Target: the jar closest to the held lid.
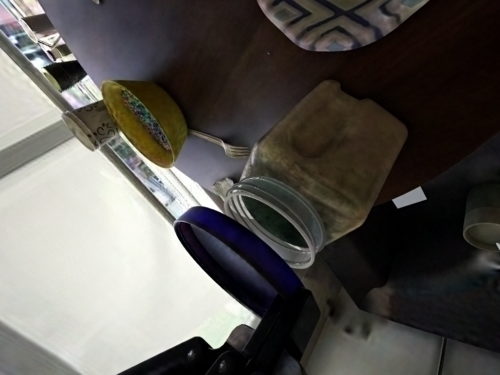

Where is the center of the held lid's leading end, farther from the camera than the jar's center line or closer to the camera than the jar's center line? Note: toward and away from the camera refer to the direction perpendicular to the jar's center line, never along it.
closer
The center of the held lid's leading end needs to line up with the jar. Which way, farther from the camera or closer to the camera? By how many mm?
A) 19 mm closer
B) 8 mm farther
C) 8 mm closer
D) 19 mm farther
D
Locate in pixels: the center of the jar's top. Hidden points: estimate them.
[264, 233]
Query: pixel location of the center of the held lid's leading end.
[243, 261]
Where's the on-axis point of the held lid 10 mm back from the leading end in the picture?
[233, 274]
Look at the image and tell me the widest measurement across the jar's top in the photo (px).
109
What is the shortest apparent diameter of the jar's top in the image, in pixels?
44
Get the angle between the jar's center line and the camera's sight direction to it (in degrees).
66
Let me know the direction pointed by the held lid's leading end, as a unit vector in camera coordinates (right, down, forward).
[0.60, -0.63, 0.50]
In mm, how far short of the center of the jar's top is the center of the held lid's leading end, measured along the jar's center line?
33 mm
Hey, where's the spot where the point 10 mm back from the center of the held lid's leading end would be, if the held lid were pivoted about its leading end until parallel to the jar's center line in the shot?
[234, 274]
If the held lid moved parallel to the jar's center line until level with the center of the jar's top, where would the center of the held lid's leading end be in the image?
[271, 225]
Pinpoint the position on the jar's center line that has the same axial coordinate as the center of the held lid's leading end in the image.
[239, 267]
